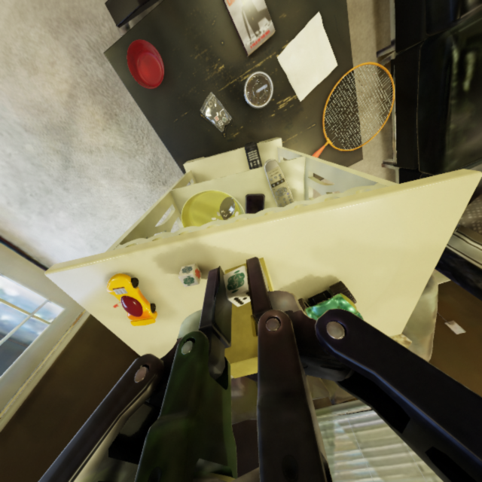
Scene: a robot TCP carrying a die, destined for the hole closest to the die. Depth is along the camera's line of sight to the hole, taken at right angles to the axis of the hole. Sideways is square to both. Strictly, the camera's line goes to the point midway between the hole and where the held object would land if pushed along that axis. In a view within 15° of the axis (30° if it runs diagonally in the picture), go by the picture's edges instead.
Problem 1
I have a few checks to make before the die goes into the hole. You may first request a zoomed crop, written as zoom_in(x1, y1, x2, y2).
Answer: zoom_in(200, 230, 310, 340)
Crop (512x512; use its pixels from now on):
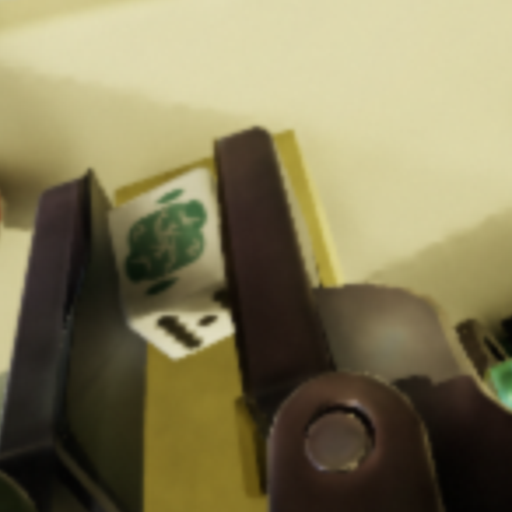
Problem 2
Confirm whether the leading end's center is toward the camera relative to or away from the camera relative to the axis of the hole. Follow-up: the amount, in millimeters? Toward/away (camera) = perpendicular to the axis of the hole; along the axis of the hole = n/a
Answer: 3.9 mm away
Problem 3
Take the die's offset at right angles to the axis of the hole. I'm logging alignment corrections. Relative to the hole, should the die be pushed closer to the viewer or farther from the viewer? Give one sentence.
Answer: It should be pushed closer to the viewer.
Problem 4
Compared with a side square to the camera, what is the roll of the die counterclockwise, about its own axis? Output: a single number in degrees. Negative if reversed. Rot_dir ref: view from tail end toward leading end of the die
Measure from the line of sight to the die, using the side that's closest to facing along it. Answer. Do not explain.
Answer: -22
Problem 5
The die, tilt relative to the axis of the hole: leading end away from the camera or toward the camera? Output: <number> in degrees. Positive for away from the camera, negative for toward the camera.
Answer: 18
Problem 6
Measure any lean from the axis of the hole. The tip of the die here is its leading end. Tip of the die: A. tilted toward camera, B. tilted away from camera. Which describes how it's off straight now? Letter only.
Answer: B
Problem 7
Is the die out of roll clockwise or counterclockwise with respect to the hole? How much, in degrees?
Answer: 7° counterclockwise
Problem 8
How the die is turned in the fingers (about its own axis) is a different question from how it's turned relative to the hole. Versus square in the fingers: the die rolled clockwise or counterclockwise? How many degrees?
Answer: 9° counterclockwise
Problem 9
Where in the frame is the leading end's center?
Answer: (209, 284)
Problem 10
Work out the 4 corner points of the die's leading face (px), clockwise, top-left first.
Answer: (142, 258), (241, 211), (283, 314), (173, 364)
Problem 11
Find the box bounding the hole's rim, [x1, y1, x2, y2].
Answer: [232, 368, 355, 501]
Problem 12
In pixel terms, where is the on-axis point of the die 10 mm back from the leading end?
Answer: (184, 258)
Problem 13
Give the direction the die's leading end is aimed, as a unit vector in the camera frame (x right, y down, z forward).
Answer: [0.33, 0.56, 0.76]
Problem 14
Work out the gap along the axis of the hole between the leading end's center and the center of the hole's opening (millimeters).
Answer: 31.8
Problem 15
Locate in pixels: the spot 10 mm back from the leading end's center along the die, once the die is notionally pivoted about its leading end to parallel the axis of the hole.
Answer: (182, 236)
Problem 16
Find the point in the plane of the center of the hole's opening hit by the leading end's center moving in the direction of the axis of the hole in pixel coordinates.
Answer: (279, 411)
